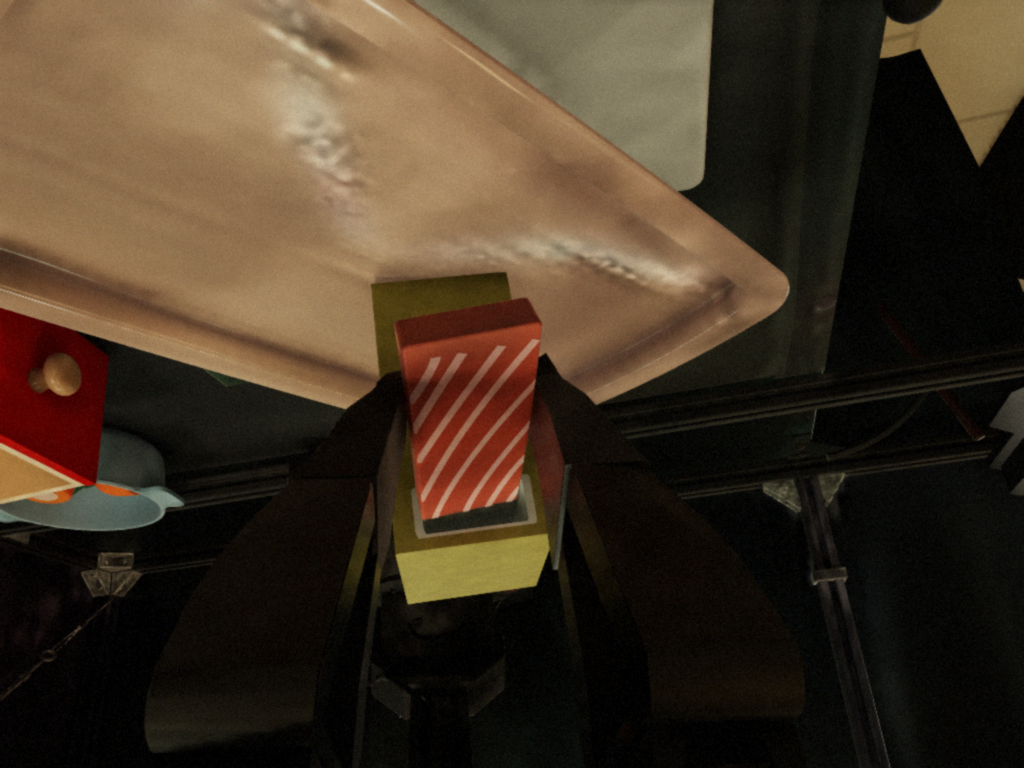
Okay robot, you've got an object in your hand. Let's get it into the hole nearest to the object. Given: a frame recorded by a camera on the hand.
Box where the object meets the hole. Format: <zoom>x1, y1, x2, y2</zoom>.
<zoom>310, 310, 610, 610</zoom>
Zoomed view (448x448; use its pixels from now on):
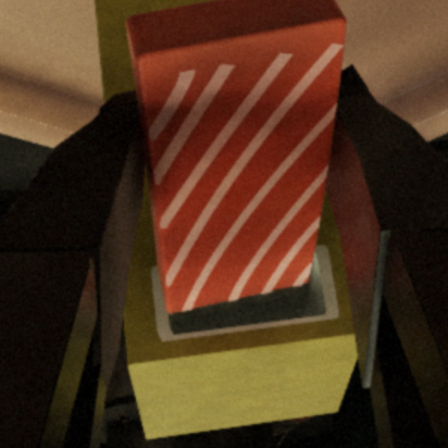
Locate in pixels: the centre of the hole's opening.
(244, 292)
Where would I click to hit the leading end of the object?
(233, 277)
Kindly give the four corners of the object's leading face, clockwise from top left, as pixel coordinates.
(157, 269), (296, 238), (309, 284), (167, 316)
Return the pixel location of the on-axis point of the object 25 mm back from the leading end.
(233, 214)
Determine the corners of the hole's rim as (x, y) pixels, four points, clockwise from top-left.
(163, 270), (316, 250), (327, 314), (170, 335)
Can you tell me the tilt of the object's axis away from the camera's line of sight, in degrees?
21.8
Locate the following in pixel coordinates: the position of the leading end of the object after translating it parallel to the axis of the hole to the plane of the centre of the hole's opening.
(233, 283)
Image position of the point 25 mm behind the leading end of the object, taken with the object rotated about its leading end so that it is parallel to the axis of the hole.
(235, 220)
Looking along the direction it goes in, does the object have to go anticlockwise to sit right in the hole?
No
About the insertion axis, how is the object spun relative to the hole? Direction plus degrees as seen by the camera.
CCW 5.5°
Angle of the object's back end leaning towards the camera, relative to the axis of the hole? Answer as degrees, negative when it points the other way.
-2.2
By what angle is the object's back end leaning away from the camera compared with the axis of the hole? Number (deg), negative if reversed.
+2.2
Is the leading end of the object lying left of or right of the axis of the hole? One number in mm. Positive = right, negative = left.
-2
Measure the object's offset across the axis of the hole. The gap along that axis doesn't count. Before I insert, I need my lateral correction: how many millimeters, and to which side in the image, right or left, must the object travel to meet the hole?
2 mm, right
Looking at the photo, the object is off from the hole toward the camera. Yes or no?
No
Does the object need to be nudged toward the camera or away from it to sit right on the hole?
Toward it
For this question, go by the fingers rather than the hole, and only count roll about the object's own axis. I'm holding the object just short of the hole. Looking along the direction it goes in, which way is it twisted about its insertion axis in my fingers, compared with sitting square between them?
Counterclockwise
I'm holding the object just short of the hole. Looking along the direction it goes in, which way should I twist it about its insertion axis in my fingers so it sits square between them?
Clockwise
